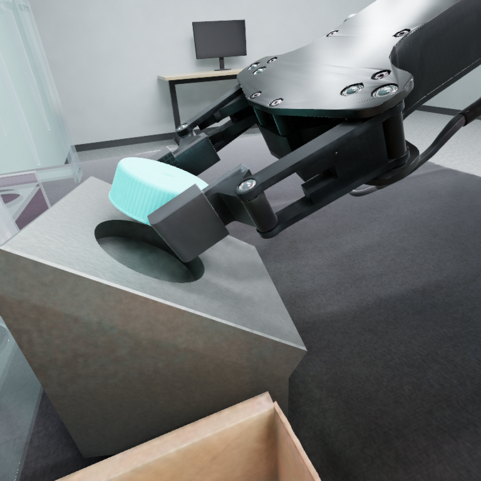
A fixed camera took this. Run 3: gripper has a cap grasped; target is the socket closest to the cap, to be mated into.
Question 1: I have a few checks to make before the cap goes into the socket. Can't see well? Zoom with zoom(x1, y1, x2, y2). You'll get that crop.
zoom(70, 110, 300, 340)
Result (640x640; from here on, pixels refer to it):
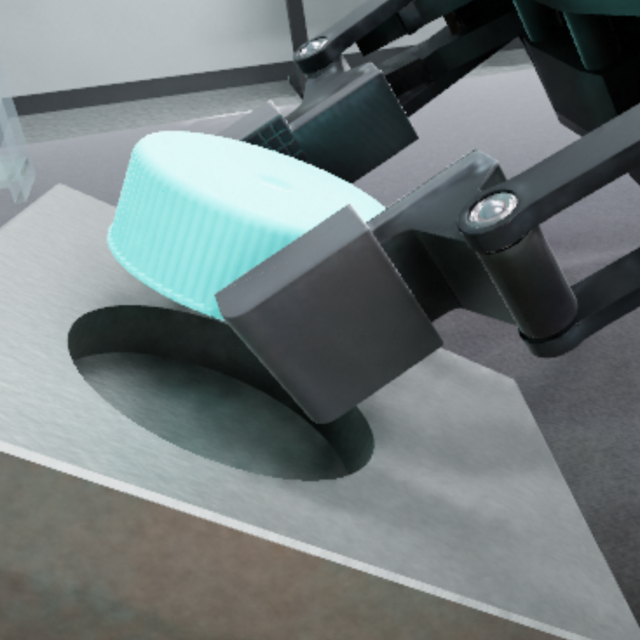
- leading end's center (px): [248, 272]
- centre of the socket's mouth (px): [231, 385]
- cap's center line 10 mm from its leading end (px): [269, 202]
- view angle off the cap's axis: 69.5°
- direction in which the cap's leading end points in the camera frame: [-0.37, 0.86, 0.36]
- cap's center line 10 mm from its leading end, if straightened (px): [278, 204]
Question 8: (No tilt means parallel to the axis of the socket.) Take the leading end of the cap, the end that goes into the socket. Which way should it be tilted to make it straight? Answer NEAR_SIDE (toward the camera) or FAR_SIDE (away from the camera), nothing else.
NEAR_SIDE
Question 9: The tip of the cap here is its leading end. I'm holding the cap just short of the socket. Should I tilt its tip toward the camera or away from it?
Toward the camera.
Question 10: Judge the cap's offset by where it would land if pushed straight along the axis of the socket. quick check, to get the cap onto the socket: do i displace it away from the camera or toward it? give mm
toward the camera, 8.1 mm
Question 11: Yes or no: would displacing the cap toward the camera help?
Yes
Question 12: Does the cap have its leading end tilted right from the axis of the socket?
yes
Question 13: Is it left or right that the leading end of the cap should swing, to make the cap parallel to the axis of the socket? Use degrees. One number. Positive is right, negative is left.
-6.3
